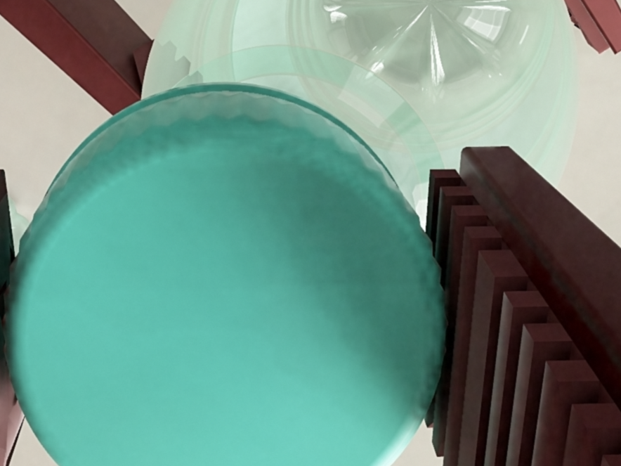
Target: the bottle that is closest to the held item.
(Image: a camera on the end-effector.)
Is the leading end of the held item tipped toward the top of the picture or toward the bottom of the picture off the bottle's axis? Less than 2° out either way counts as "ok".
down
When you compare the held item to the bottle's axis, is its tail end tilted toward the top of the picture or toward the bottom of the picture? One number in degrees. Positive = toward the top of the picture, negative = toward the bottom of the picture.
+5
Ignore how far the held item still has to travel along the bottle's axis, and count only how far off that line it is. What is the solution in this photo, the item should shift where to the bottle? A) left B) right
B
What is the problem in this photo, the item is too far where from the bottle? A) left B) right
A
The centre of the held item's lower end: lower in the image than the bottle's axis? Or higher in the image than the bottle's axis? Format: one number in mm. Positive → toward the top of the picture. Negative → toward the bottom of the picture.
-0.5
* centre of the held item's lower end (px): (224, 274)
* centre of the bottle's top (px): (281, 216)
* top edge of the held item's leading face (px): (222, 81)
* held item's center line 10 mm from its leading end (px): (226, 313)
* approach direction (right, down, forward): [0.25, -0.37, 0.89]
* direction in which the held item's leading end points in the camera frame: [-0.03, -0.30, 0.95]
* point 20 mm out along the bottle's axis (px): (228, 292)
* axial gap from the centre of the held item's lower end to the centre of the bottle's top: 15.2 mm
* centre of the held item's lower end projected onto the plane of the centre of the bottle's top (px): (265, 219)
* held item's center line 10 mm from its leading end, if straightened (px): (189, 321)
